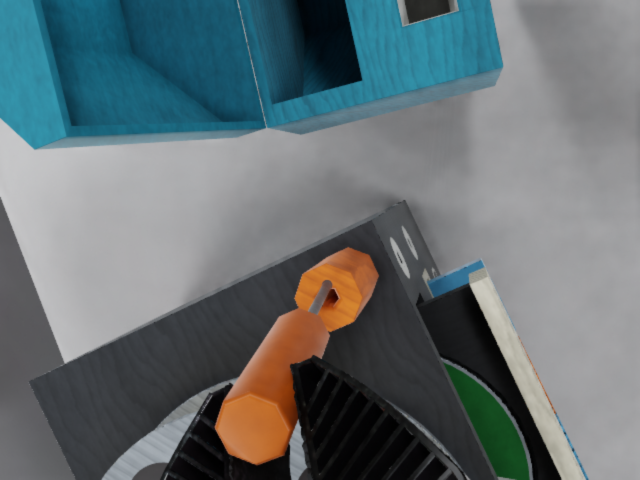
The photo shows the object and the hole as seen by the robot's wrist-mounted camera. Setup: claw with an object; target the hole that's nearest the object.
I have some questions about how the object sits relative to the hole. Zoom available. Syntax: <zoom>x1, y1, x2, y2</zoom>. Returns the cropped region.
<zoom>270, 220, 370, 320</zoom>
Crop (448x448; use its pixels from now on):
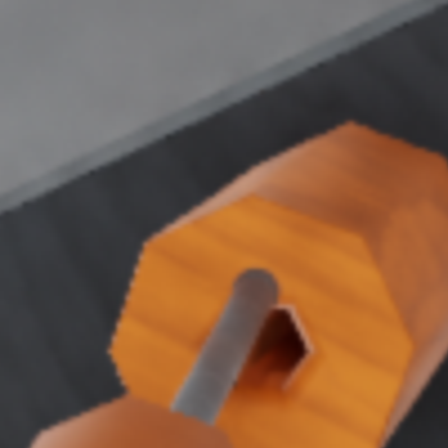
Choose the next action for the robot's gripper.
Swing the object's back end 3° left and 6° up in the image, pivoting on its leading end. Move the object 5.4 mm down in the image. Then slide it straight in.
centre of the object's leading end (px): (259, 285)
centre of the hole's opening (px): (259, 349)
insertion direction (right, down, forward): [0.21, -0.11, 0.97]
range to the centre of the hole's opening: 21.4 cm
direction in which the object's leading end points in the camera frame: [0.15, -0.21, 0.97]
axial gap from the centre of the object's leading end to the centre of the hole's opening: 2.7 mm
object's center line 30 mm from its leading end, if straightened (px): (165, 369)
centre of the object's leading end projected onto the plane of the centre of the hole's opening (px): (266, 278)
